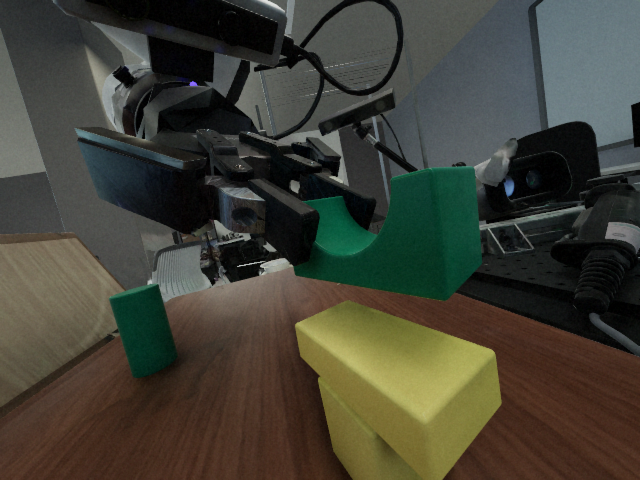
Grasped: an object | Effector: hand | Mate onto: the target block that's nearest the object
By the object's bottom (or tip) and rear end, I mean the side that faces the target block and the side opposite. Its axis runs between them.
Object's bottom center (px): (373, 271)
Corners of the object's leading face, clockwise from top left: (294, 276), (341, 257), (484, 265), (447, 303)
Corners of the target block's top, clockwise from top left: (292, 324), (347, 298), (496, 347), (423, 422)
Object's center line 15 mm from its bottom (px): (367, 231)
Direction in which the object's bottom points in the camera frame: [0.18, 0.97, 0.13]
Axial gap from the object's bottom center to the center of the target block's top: 17 mm
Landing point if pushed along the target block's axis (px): (382, 316)
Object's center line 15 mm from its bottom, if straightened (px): (365, 231)
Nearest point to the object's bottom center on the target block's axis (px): (358, 282)
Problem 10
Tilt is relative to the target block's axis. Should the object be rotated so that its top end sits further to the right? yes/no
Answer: no
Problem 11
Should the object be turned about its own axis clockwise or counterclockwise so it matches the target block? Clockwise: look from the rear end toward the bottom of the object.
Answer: Clockwise
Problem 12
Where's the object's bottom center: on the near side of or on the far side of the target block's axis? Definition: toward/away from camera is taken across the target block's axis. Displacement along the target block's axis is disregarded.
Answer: Far side
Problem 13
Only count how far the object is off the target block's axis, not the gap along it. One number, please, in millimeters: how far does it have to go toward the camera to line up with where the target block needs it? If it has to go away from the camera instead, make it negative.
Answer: +10 mm
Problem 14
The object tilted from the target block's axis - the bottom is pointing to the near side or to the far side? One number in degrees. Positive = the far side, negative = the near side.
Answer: 2
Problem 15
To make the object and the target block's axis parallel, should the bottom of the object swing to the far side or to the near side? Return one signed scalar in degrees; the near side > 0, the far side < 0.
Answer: 2
